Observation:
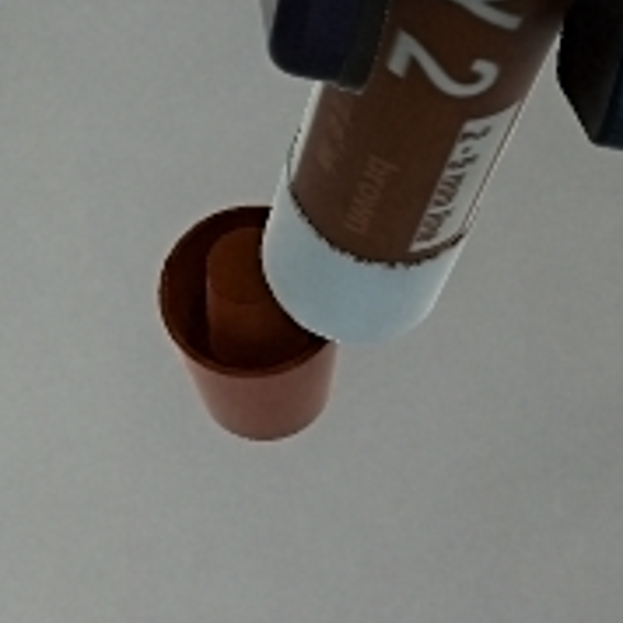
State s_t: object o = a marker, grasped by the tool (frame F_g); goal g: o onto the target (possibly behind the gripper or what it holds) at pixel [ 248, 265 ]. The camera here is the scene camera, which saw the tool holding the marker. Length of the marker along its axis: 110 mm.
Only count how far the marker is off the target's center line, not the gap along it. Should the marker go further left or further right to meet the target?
left
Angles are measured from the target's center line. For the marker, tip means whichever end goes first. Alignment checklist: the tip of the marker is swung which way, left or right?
left
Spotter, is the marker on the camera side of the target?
Yes
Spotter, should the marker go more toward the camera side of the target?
No
